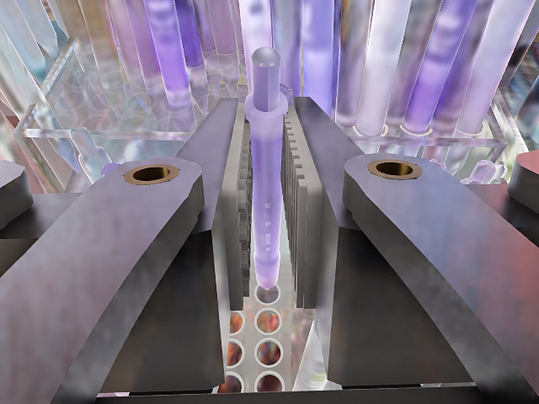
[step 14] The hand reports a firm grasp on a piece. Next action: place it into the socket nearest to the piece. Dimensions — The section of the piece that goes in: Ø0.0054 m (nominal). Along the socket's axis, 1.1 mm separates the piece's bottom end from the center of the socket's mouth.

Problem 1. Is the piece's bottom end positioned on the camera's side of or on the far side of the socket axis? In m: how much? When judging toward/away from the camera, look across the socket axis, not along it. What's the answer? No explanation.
Far side, 0.0015 m

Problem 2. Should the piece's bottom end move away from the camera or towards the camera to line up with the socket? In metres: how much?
Towards, 0.0015 m

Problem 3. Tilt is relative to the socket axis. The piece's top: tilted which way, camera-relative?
Toward the camera.

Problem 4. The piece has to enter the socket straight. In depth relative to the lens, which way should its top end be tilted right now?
Away from the lens
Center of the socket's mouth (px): (267,292)
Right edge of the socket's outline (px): (278,292)
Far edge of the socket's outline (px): (267,282)
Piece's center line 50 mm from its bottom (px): (266,249)
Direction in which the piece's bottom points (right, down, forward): [0.00, 0.51, 0.86]
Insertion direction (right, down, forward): [-0.01, 0.59, 0.81]
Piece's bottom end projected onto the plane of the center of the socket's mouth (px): (267,289)
